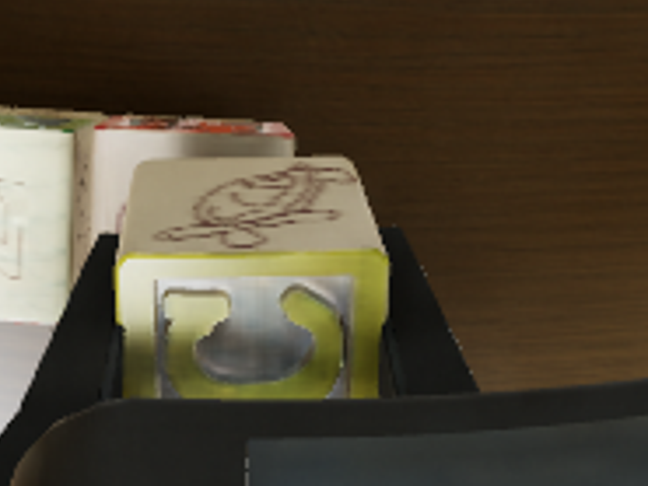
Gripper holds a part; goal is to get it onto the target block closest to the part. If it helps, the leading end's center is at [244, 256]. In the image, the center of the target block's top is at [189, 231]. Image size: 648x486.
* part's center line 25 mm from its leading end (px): [250, 347]
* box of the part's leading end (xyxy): [131, 154, 355, 348]
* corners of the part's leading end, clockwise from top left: [131, 157], [355, 154], [348, 345], [138, 348]
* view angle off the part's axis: 25.8 degrees
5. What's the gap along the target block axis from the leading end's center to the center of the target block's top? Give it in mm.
Can't tell exactly from nearly end-on: about 0 to 15 mm. A side view would settle it.
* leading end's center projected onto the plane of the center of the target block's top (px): [242, 244]
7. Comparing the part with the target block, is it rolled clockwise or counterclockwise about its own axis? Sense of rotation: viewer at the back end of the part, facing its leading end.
counterclockwise
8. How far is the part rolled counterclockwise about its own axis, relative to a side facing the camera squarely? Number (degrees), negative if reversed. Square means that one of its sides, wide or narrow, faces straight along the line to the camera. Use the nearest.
-3.8
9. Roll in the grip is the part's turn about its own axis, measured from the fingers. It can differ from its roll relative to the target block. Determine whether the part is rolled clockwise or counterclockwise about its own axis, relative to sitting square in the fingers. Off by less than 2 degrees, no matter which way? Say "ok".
ok
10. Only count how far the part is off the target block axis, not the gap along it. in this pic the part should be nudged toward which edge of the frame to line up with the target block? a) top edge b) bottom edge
a
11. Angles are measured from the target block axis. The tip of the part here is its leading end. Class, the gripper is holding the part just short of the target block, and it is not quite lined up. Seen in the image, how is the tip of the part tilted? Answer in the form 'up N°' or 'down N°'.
up 15.4°
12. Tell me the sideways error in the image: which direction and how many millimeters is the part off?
Right, 7.6 mm
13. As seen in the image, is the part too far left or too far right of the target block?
Too far right
